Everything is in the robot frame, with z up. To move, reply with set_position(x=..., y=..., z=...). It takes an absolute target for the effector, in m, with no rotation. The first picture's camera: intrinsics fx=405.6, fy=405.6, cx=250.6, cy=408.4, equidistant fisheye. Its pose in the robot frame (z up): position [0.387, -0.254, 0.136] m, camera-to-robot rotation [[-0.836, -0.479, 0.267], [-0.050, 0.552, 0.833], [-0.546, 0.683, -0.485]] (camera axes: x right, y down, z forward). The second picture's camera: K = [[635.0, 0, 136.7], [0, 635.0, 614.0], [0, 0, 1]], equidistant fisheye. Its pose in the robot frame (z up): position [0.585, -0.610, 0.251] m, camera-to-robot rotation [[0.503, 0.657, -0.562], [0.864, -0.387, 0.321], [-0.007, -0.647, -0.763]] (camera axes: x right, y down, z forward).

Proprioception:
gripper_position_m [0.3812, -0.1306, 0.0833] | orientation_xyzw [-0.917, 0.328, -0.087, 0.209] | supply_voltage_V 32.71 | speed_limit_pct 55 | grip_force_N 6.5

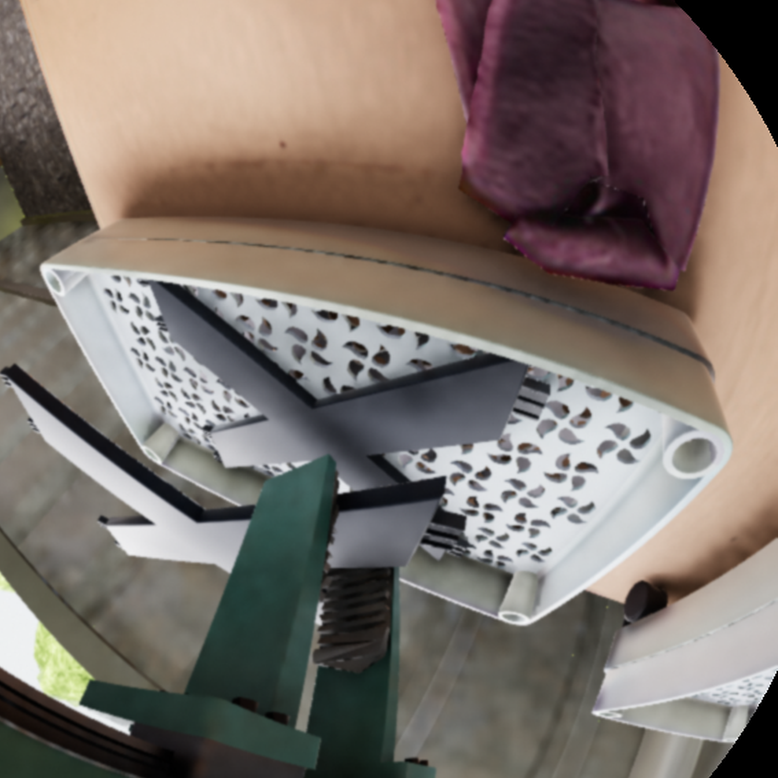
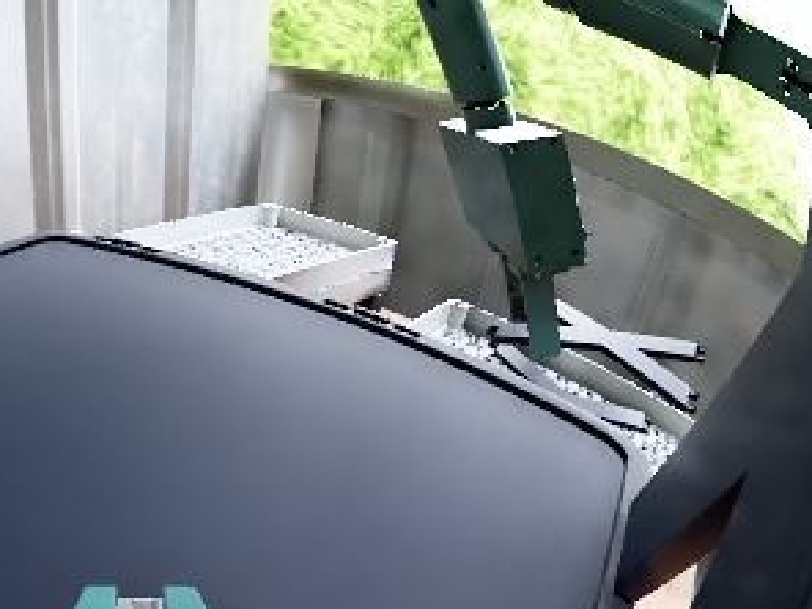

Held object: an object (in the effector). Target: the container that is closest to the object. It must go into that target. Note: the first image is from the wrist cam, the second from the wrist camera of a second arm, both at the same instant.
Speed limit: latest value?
55%
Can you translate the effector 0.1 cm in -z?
set_position(x=0.3812, y=-0.1306, z=0.0823)
